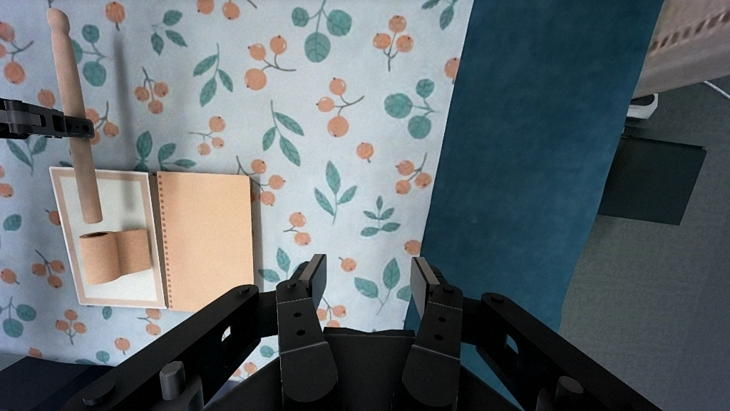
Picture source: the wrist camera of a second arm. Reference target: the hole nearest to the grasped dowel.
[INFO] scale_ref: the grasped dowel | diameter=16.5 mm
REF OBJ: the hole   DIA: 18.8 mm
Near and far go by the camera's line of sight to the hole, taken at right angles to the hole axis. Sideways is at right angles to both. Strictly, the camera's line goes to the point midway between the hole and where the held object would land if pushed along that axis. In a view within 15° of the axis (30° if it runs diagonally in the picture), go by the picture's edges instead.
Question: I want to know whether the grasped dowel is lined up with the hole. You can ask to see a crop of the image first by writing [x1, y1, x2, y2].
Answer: [40, 150, 140, 250]
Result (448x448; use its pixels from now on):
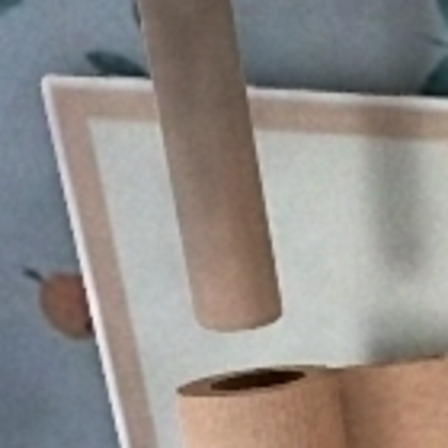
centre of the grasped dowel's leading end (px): (242, 329)
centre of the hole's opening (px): (259, 380)
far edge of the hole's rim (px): (257, 372)
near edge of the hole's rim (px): (260, 388)
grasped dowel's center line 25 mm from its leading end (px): (227, 242)
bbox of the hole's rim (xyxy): [209, 370, 306, 390]
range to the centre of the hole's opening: 46.5 cm
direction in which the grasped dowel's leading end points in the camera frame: [-0.06, 0.98, 0.20]
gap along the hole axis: 15.4 mm
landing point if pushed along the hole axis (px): (250, 382)
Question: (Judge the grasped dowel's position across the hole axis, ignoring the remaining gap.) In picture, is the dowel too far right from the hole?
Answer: No
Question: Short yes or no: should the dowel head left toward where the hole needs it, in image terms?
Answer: No
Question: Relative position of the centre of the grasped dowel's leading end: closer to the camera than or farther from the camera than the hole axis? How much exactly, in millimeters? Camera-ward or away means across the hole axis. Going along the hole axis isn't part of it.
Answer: Can't tell exactly from this view: somewhere between 11.0 mm closer and 6.0 mm farther. I'd look again from closer, or from another side.
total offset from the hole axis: 2.1 mm
